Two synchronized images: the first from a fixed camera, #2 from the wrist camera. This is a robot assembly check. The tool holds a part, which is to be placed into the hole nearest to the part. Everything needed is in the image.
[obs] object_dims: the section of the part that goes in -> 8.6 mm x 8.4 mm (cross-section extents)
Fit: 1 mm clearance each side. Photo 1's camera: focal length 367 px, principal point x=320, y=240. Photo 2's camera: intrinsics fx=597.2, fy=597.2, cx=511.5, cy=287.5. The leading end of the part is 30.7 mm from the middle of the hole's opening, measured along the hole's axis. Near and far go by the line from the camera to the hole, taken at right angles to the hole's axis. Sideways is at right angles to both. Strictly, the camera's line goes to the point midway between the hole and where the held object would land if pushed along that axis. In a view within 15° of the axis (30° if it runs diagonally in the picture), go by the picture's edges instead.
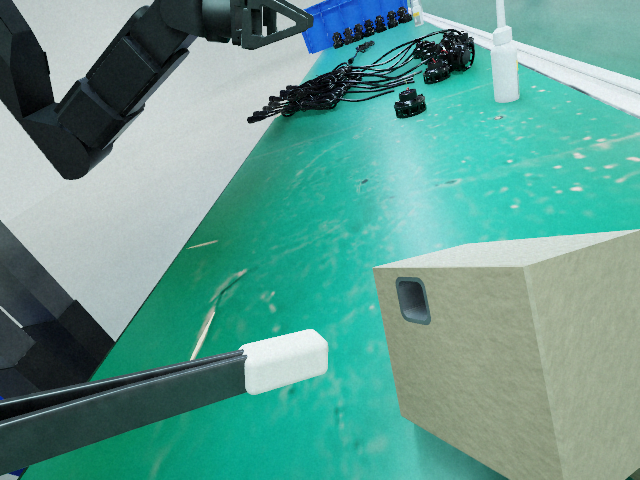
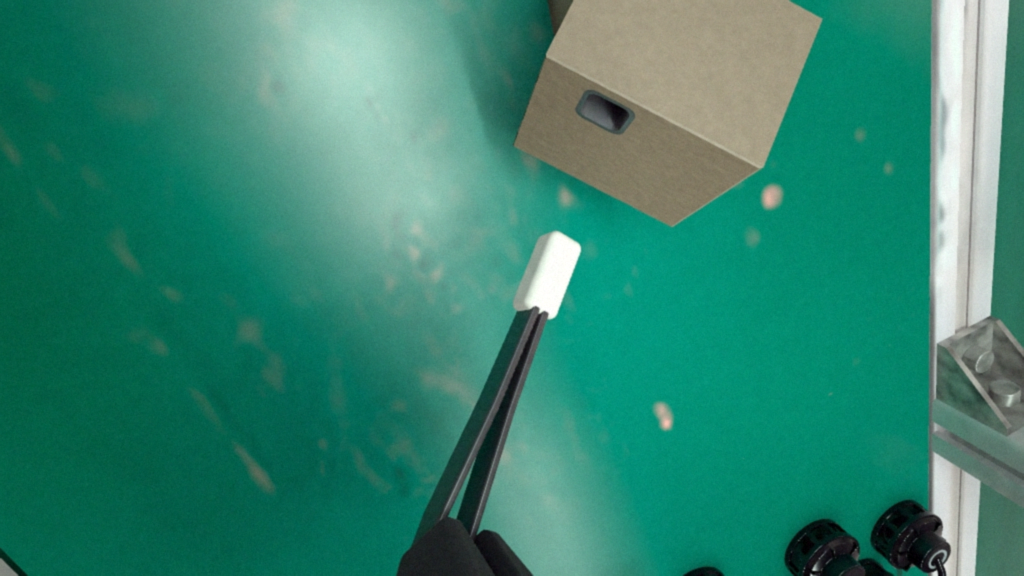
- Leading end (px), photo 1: x=321, y=349
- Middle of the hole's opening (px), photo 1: x=412, y=300
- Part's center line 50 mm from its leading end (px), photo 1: x=62, y=419
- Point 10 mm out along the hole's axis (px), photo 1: x=382, y=309
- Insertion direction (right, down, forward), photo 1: [0.89, -0.18, 0.42]
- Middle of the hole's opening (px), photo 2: x=604, y=113
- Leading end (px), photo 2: x=561, y=239
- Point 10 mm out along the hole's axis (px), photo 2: x=587, y=148
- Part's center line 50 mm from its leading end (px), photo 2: x=477, y=451
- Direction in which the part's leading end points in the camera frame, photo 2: [0.36, -0.89, 0.28]
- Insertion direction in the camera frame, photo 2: [0.42, -0.88, 0.21]
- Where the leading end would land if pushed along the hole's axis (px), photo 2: x=614, y=127
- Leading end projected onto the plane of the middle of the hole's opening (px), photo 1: x=424, y=314
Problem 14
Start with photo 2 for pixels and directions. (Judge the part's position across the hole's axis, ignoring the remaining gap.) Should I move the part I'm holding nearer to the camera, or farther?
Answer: I should move it nearer.
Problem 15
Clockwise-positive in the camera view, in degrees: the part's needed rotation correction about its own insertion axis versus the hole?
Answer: -17°
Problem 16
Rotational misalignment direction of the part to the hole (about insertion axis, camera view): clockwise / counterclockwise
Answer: clockwise
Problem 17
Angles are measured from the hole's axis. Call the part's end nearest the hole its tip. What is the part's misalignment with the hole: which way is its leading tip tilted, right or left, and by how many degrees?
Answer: Left, 3 degrees
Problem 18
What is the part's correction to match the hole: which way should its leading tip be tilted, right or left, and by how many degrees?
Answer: Right, 3 degrees
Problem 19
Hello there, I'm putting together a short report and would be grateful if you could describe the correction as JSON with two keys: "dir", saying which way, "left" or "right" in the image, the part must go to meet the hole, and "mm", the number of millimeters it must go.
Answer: {"dir": "left", "mm": 3.5}
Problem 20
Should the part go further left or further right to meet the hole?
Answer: left
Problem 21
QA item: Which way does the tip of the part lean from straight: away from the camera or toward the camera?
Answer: The tip leans 4° away from the camera.
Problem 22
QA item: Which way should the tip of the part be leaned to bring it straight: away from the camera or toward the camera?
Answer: The tip should be leaned 4° toward the camera.
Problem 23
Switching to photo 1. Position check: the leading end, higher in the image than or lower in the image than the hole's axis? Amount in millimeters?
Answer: Lower, 4.6 mm
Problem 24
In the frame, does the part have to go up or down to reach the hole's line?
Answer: It has to go up in the frame.
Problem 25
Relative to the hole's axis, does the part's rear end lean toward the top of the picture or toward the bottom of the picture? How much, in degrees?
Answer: Up, 3°
